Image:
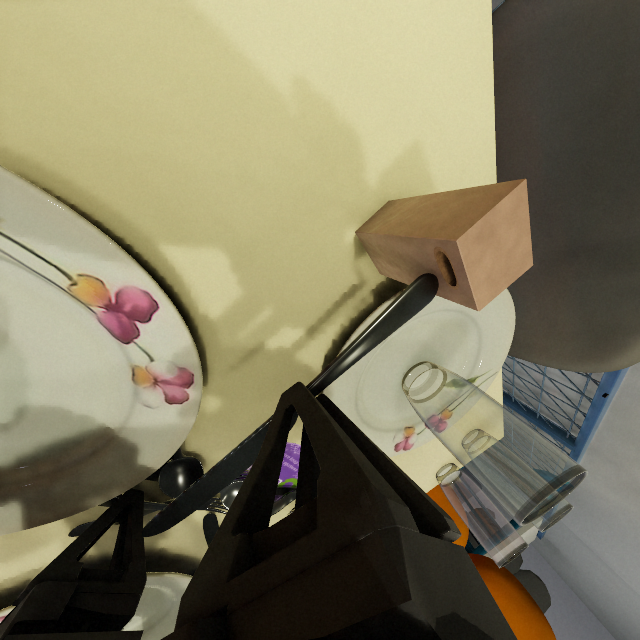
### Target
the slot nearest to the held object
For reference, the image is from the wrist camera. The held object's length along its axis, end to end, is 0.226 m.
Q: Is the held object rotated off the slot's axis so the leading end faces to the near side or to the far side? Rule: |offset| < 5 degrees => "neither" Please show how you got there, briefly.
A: If it were straight, the held object would be seen about 64° from end-on
It's seen about 61° from end-on
Its back end leans 64 - 61 = 3° to the near side, so its leading end points to the far side
Answer: neither
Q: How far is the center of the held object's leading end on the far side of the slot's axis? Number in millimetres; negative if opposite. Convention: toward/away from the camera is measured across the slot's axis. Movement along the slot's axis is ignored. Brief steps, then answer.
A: Leading end at (437, 278), slot at (446, 269)
Gap along the axis ≈ 0.4 mm
Pushed straight in, it lands at (437, 278)
Its miss has a component of 12.3 px to the far side
Scale that way ≈ 0.96 px/mm
Offset = 12.3 / 0.96 = 12.8 mm
Answer: 12.8
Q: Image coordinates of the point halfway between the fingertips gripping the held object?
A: (303, 394)
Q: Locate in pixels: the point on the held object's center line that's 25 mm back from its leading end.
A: (405, 307)
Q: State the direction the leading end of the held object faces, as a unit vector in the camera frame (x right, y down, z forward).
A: [0.74, -0.67, 0.00]
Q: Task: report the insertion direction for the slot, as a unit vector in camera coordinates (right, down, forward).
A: [0.74, -0.67, -0.05]
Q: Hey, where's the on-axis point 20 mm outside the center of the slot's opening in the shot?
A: (417, 295)
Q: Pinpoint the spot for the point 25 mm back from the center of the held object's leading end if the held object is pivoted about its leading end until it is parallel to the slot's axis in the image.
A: (404, 307)
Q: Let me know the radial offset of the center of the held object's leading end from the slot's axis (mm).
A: 12.9
